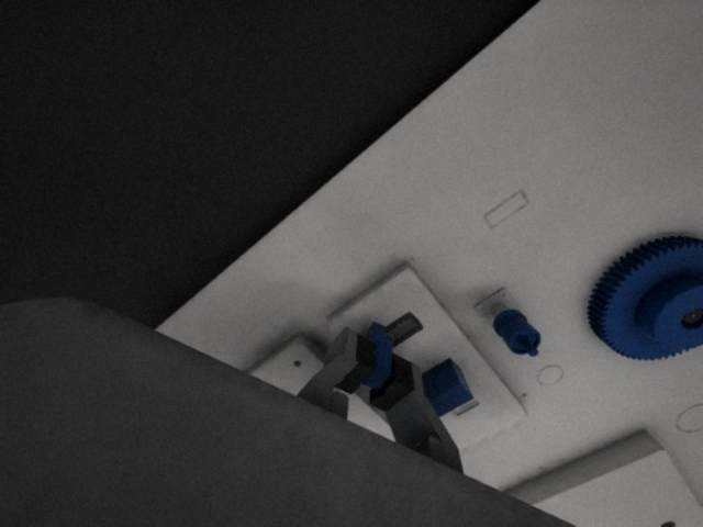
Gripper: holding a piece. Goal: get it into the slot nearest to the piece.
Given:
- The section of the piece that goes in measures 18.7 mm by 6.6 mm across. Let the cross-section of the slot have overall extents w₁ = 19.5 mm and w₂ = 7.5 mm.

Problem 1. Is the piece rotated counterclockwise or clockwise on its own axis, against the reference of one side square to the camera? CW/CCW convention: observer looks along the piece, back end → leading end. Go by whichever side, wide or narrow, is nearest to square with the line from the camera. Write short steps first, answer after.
Across its leading end, its midline runs from (364, 336) to (376, 341)
Square to the camera, that would run from (363, 339) to (377, 337)
So it's rolled about 32° clockwise
Final answer: clockwise
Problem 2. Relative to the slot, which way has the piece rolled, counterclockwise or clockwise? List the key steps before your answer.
Across its leading end, its midline runs from (364, 336) to (376, 341)
Matched to the slot, that would run from (366, 334) to (374, 343)
So it's rolled about 26° counterclockwise
Final answer: counterclockwise
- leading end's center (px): (370, 338)
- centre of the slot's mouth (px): (396, 332)
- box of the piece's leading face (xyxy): [356, 321, 385, 355]
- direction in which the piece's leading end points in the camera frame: [-0.01, -0.38, 0.92]
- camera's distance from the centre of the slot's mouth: 15.7 cm
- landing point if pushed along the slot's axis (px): (370, 334)
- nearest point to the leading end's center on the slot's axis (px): (397, 336)
